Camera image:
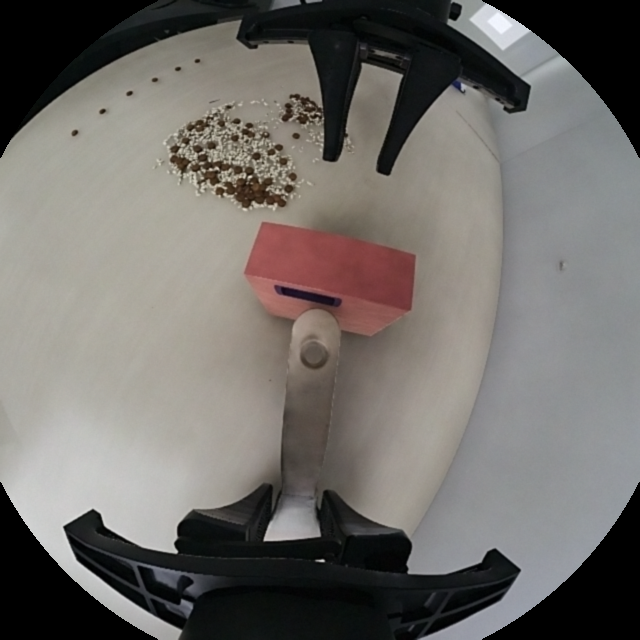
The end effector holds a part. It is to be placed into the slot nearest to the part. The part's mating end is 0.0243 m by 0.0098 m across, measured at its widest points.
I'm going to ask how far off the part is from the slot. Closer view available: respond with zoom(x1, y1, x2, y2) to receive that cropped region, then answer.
zoom(200, 270, 420, 490)
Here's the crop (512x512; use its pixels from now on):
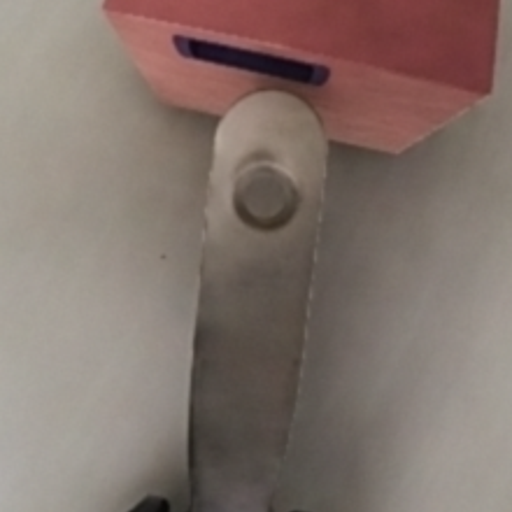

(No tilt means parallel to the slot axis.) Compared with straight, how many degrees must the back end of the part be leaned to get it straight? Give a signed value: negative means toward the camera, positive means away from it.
-5°

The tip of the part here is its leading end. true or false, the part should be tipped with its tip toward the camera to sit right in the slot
false

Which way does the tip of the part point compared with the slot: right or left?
Left

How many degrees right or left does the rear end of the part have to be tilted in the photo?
6° left.

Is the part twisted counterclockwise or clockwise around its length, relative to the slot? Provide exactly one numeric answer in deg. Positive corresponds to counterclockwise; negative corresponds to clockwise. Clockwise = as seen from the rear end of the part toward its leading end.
-1

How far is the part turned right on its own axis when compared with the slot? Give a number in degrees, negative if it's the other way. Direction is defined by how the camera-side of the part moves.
1

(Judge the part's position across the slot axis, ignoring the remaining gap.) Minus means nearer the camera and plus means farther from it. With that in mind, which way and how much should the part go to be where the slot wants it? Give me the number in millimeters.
-7.7 mm

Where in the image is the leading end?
(277, 89)

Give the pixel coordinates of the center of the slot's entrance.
(250, 61)

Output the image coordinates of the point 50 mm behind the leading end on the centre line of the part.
(252, 316)

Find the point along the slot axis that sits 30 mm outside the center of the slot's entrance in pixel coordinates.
(217, 204)

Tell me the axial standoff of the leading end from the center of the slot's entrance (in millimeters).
2.6 mm

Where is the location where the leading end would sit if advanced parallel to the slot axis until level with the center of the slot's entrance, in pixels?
(279, 78)
